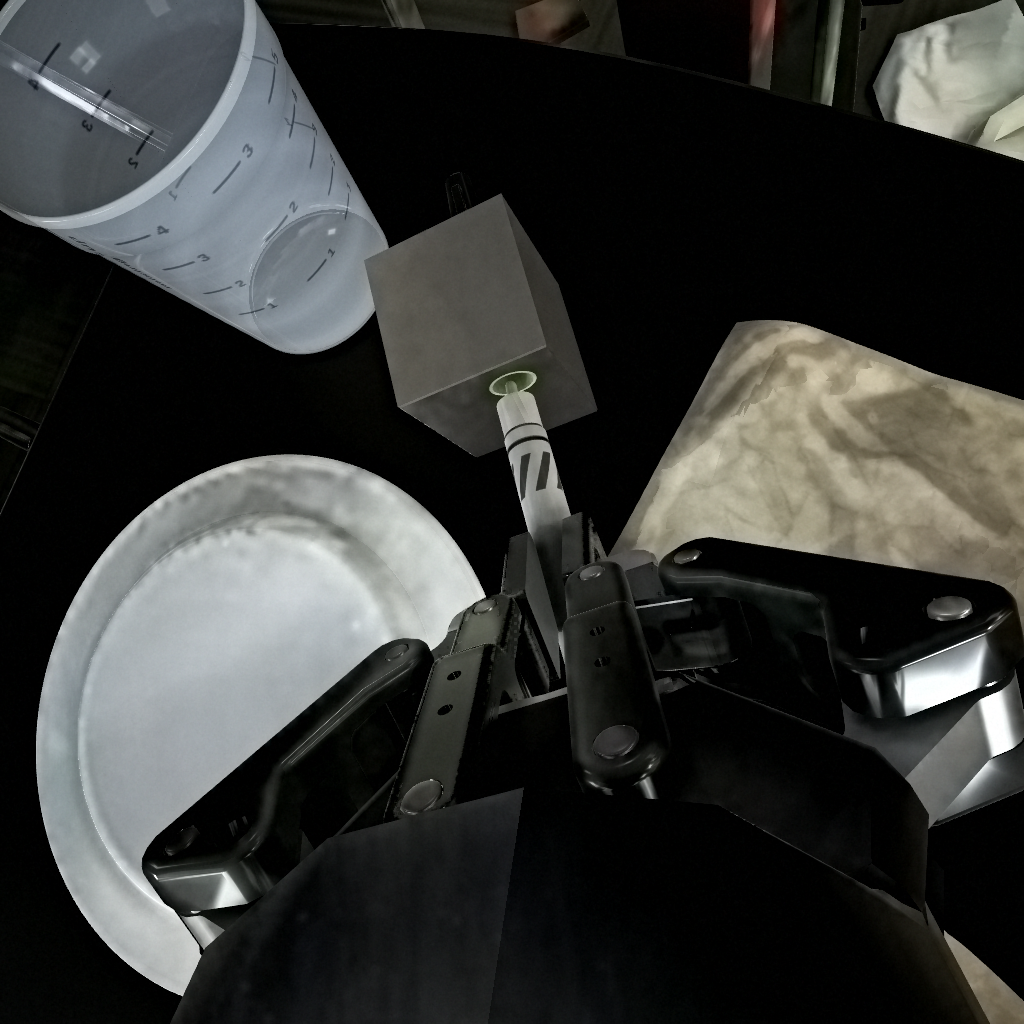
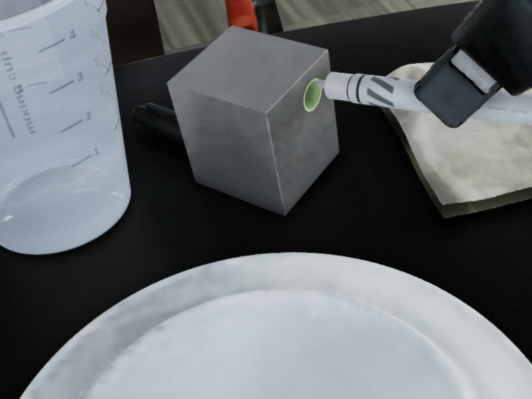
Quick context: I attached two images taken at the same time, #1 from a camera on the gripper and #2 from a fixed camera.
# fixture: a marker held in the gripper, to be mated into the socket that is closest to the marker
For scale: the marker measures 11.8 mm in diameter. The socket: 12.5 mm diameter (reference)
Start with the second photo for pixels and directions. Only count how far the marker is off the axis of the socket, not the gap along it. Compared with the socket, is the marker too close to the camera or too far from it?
Too close
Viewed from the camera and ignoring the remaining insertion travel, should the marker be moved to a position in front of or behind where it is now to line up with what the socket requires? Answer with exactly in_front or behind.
behind
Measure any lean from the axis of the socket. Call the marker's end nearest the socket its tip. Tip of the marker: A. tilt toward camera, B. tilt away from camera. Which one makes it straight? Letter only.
A
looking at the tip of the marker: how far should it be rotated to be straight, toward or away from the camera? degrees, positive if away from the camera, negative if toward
-4°
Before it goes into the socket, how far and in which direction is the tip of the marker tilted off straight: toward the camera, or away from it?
4° away from the camera
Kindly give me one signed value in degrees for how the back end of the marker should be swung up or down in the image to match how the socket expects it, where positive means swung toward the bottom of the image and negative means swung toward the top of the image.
+7°
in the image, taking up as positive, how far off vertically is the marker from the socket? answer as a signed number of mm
+5.0 mm
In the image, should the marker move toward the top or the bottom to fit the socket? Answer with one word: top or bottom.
bottom
